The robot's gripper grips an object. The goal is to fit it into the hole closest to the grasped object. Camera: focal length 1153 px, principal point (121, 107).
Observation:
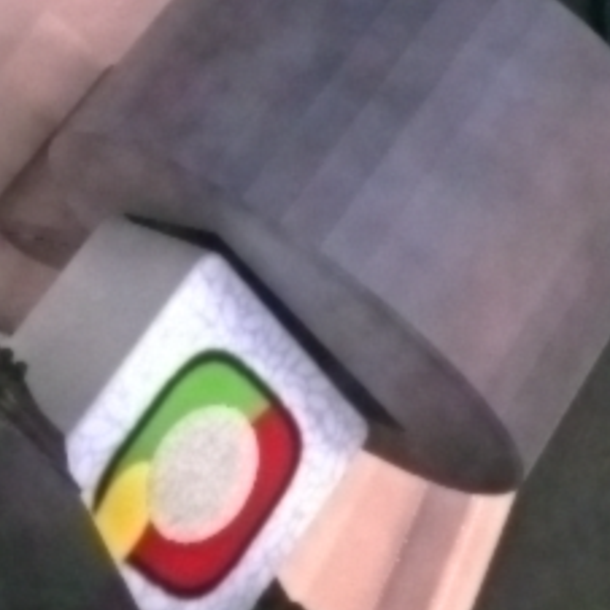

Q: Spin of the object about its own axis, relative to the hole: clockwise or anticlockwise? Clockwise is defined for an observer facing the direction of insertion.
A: clockwise
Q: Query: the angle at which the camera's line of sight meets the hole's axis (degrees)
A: 76
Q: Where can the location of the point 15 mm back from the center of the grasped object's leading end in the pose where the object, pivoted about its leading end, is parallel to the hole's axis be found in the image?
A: (171, 415)
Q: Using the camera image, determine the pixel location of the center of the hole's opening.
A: (262, 321)
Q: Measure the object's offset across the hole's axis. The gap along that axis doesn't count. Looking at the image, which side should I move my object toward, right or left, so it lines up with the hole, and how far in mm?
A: Right, 2.2 mm
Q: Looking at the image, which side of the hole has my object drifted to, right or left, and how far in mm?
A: Left, 2.2 mm
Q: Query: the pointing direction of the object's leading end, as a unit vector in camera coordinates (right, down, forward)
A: [0.61, -0.74, 0.29]
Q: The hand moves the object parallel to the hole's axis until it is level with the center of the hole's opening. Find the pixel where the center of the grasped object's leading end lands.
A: (248, 310)
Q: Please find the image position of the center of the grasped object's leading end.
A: (243, 317)
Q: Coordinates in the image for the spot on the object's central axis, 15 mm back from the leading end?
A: (171, 416)
